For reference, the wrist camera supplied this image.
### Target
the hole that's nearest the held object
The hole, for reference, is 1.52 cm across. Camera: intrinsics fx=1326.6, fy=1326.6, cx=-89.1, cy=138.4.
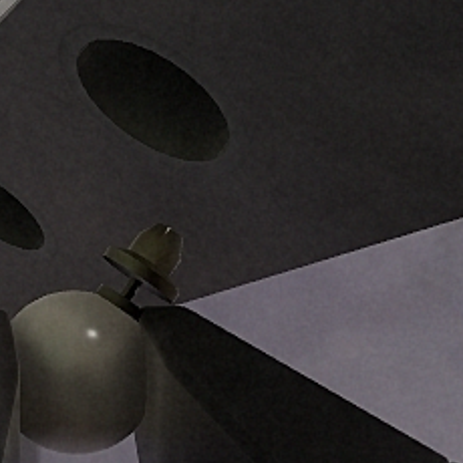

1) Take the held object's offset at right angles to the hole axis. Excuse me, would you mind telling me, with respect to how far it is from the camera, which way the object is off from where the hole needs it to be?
Too near the camera

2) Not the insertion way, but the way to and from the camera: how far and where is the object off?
1.8 mm too close to the camera

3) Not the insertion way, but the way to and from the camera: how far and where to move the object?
1.8 mm farther from the camera

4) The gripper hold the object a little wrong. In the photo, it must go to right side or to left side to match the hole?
Left side

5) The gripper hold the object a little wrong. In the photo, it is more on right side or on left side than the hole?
Right side

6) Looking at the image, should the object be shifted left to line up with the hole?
Yes

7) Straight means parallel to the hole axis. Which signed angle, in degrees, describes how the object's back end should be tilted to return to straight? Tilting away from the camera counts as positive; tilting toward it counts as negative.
-17°

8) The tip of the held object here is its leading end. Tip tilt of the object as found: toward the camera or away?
As found, the tip is tilted 17° toward the camera.

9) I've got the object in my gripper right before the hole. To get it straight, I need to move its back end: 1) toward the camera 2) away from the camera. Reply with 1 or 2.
1
